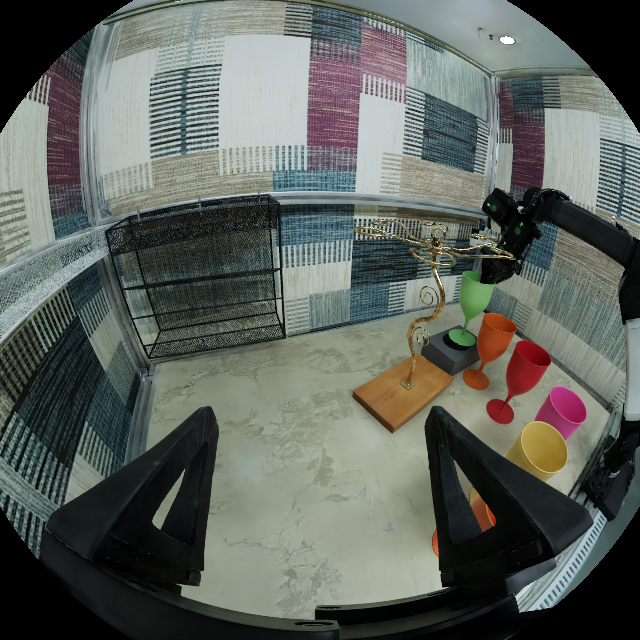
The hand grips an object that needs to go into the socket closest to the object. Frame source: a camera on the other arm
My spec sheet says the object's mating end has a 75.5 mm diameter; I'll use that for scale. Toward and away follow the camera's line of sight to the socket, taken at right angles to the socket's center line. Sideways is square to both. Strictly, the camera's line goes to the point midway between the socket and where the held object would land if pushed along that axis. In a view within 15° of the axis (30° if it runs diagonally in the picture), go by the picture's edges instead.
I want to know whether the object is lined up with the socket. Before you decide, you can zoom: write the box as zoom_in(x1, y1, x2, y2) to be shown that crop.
zoom_in(400, 260, 520, 380)
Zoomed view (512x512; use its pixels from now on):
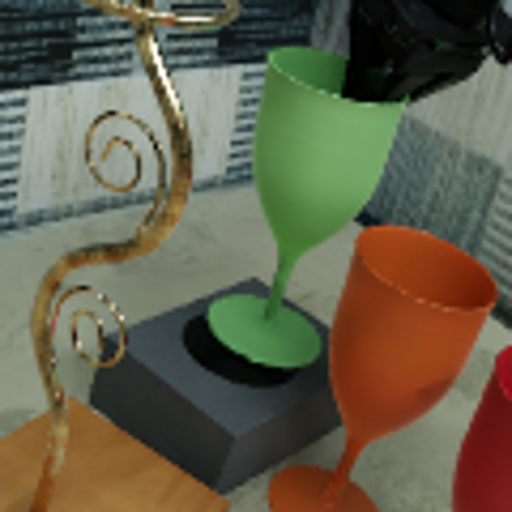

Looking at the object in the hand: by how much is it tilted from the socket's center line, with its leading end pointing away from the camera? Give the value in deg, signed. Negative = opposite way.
-1
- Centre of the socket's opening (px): (240, 348)
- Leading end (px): (264, 331)
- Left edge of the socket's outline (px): (183, 327)
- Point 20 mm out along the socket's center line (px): (249, 321)
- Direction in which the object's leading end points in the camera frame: [-0.01, 0.86, 0.50]

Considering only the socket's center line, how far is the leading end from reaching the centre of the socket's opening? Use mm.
Can't tell exactly from this far: roughly 2 to 72 mm. A closer look would settle it.
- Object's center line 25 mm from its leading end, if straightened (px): (276, 296)
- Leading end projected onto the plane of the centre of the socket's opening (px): (258, 348)
